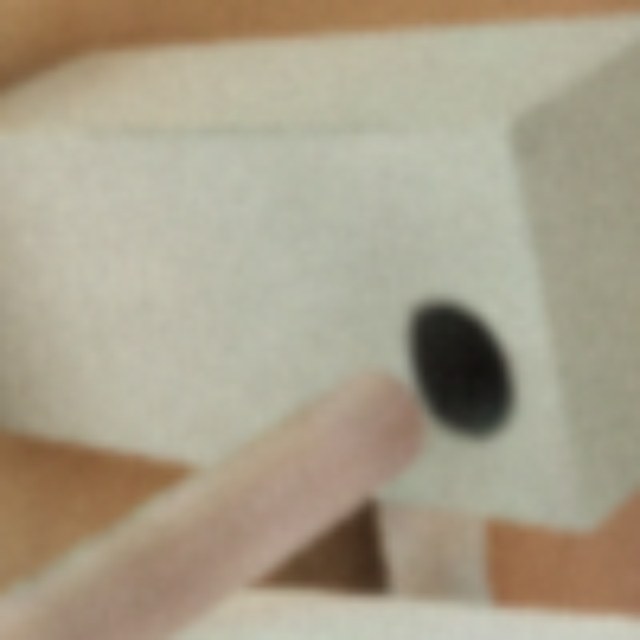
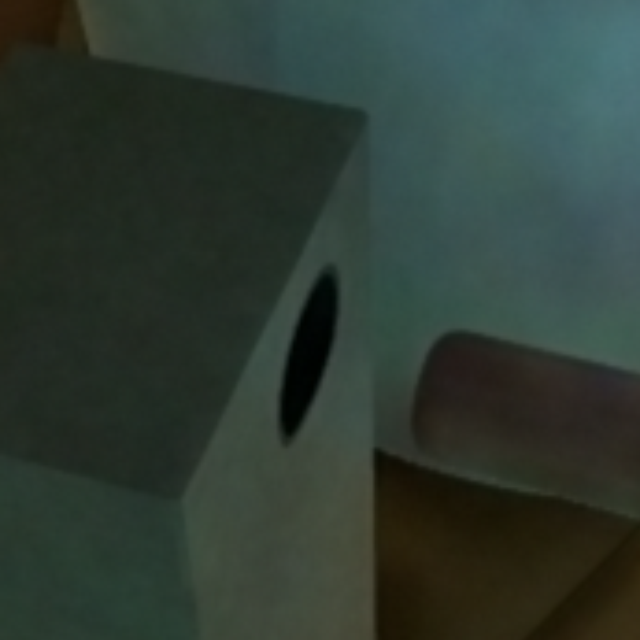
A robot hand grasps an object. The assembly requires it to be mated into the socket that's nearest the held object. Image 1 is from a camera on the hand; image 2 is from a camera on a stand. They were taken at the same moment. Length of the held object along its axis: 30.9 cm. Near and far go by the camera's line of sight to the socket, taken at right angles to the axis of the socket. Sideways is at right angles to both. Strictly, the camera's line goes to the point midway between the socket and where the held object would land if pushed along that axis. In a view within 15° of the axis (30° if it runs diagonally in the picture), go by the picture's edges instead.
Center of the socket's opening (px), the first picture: (458, 369)
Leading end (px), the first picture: (398, 406)
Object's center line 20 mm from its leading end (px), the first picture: (262, 504)
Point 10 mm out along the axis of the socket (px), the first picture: (400, 411)
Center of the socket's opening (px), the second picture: (310, 354)
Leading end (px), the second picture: (416, 387)
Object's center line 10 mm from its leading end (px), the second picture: (532, 415)
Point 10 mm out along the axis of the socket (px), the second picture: (420, 381)
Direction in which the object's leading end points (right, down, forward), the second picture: [-0.96, -0.21, 0.16]
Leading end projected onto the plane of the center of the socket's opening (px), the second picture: (308, 361)
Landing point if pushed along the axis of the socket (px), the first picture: (454, 365)

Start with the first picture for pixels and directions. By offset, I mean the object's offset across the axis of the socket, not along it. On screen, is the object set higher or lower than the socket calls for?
higher

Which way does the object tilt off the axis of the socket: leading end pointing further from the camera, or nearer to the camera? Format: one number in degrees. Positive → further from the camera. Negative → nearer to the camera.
-5.7

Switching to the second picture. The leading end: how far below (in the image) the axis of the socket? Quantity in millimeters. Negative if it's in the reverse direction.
1

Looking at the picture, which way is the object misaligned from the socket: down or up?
Down
